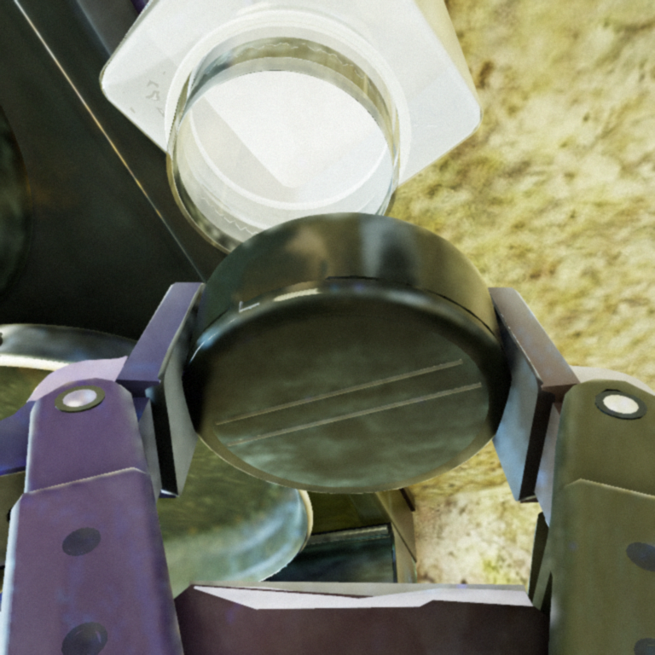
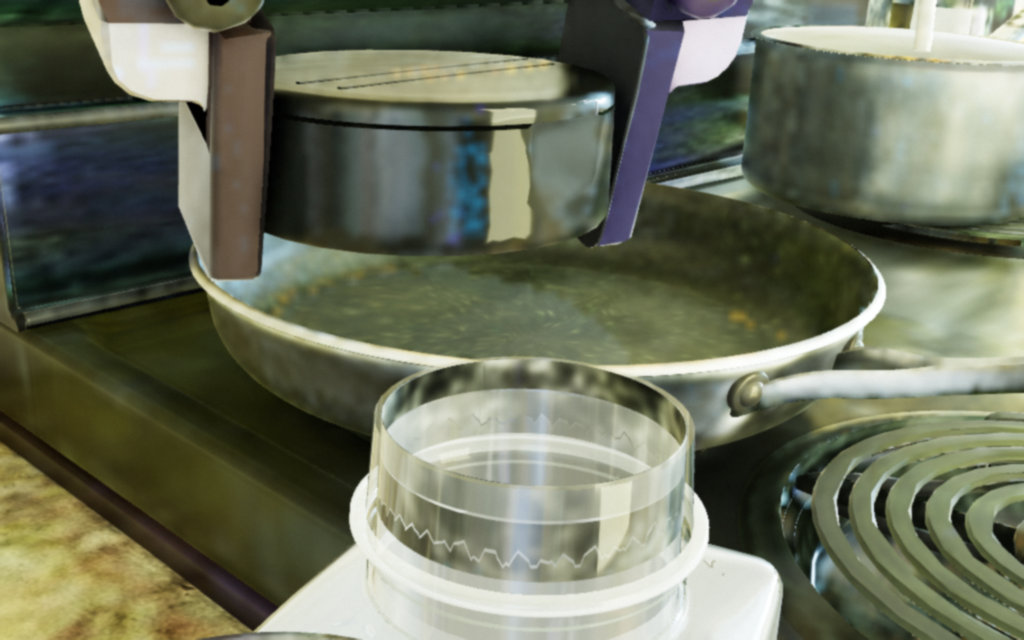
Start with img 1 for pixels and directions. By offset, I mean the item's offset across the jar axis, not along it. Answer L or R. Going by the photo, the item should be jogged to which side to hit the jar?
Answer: L
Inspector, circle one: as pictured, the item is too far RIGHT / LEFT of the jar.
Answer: Right
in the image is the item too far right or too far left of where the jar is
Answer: too far right
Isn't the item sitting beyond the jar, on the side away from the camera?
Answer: Yes
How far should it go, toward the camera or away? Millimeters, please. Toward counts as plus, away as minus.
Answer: +12.8 mm
